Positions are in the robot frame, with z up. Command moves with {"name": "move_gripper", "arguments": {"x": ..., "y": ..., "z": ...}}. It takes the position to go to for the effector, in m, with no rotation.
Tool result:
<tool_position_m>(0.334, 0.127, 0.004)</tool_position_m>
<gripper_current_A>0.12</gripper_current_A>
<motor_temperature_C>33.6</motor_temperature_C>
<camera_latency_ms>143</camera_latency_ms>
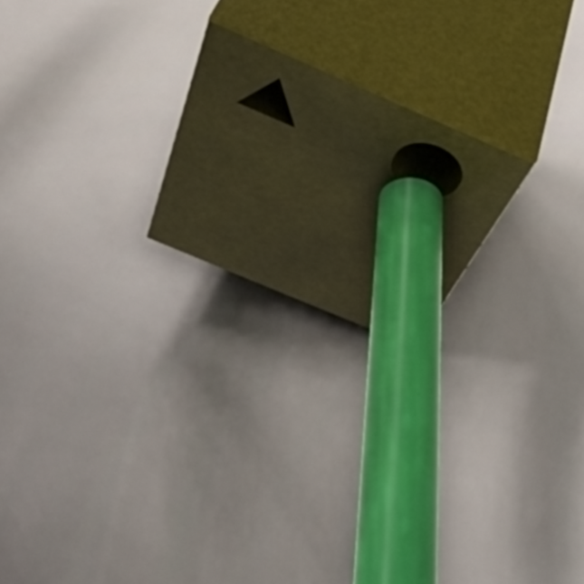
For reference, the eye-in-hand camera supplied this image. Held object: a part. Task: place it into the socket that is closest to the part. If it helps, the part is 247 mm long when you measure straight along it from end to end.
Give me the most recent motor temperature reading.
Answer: 33.6 C
